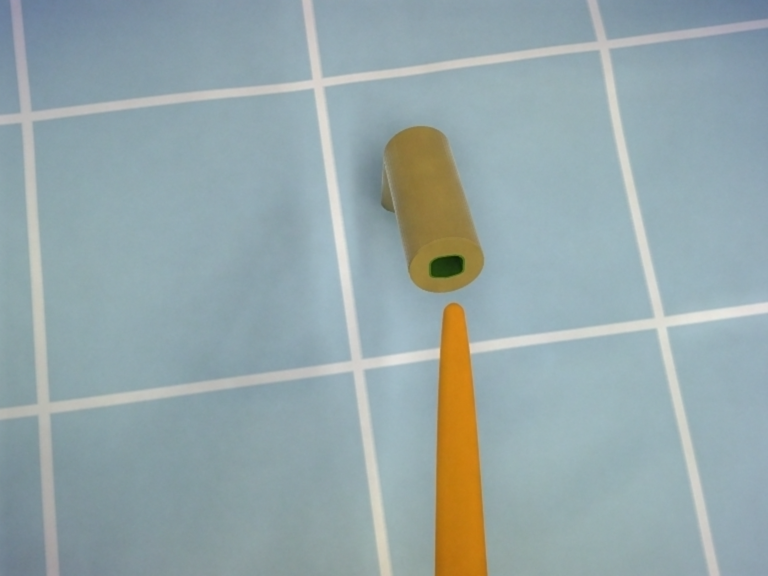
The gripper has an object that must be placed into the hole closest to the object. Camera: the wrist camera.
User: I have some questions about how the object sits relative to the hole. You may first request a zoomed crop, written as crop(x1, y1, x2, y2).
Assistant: crop(300, 220, 560, 480)
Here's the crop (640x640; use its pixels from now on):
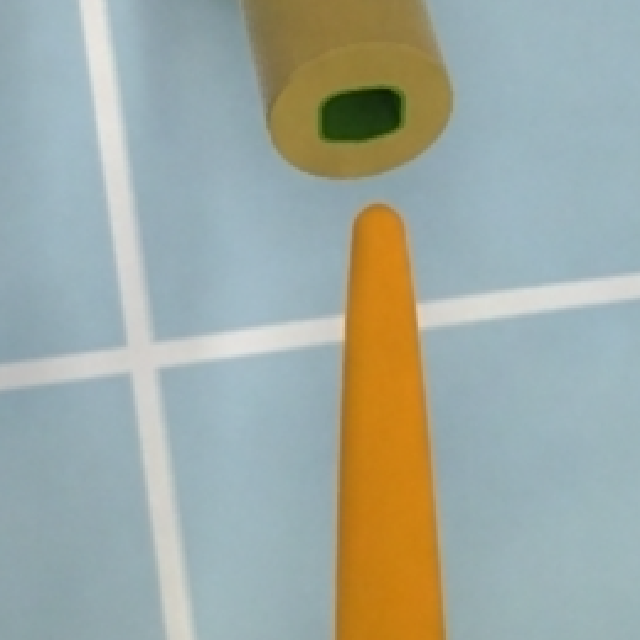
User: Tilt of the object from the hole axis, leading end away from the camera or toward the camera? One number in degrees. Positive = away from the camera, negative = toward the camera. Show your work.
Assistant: If it were straight, the object would be seen about 50° from end-on
It's seen about 55° from end-on
Its back end leans 55 - 50 = 5° away from the camera, so its leading end points toward the camera
Final answer: -5
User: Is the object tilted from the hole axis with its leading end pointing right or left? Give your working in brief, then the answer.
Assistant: Leading end at (377, 207)
20 mm back along its center line: (383, 428)
If it were straight, that would be at (430, 409)
The difference has a component of 50.7 px left
At about 13.56 px/mm, that's 50.7 / 13.56 = 3.7 mm
Its back end leans asin(3.7 / 20) = 11° that way, so its leading end points right
Final answer: Right
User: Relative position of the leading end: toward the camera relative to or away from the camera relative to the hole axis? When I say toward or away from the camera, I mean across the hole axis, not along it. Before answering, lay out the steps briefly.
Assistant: Leading end at (377, 207), hole at (361, 115)
Gap along the axis ≈ 12.4 mm
Pushed straight in, it lands at (349, 97)
Its miss has a component of 21.4 px toward the camera
Scale that way ≈ 8.05 px/mm
Offset = 21.4 / 8.05 = 2.7 mm
Final answer: Toward
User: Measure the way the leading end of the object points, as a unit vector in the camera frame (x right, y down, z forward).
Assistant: [0.03, -0.81, 0.58]
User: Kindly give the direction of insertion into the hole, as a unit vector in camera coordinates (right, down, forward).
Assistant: [-0.14, -0.73, 0.67]
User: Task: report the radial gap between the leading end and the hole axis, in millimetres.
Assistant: 2.7 mm
